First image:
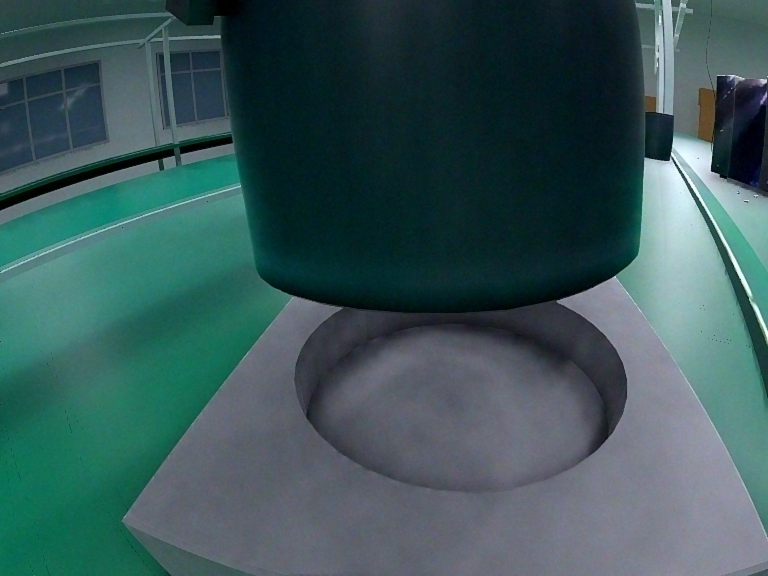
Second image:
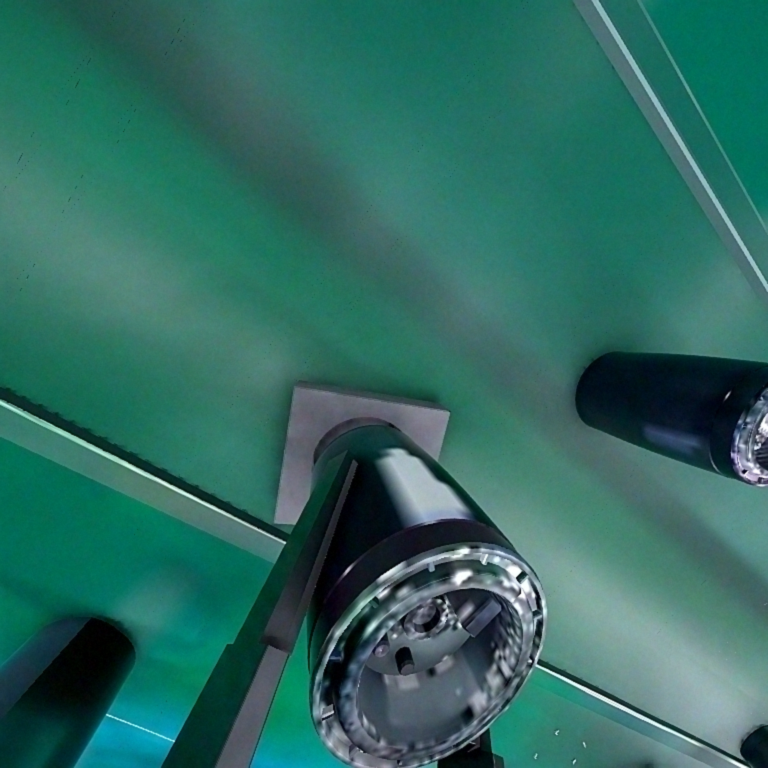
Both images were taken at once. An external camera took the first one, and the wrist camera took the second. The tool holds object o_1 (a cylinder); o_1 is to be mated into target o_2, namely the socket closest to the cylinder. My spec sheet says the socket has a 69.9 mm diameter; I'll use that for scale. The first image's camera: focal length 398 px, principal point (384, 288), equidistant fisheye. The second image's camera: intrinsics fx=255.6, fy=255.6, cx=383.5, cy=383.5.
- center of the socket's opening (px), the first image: (463, 352)
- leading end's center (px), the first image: (446, 238)
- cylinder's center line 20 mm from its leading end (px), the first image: (439, 130)
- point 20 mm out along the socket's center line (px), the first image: (467, 263)
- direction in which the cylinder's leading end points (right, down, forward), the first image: [0.09, 0.94, 0.34]
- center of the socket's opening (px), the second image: (363, 465)
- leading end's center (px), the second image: (370, 480)
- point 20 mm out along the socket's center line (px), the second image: (366, 482)
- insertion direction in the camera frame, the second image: [-0.16, -0.20, 0.97]
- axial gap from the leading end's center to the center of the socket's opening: 24 mm
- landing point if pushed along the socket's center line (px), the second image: (366, 460)
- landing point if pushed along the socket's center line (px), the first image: (444, 348)
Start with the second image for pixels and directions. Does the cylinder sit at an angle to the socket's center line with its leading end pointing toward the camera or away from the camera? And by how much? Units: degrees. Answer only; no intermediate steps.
1° away
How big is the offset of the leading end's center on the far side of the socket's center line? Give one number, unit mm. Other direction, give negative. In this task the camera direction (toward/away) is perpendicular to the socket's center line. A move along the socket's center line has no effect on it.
-3
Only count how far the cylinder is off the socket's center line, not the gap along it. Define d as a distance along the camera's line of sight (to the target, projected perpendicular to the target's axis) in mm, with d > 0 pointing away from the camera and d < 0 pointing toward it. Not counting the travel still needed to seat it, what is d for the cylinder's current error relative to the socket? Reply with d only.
-3
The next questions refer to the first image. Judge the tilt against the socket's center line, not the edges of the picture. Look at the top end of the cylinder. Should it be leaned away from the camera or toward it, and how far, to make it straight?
Toward the camera, 5 degrees
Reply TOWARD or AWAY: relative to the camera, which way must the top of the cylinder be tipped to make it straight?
TOWARD
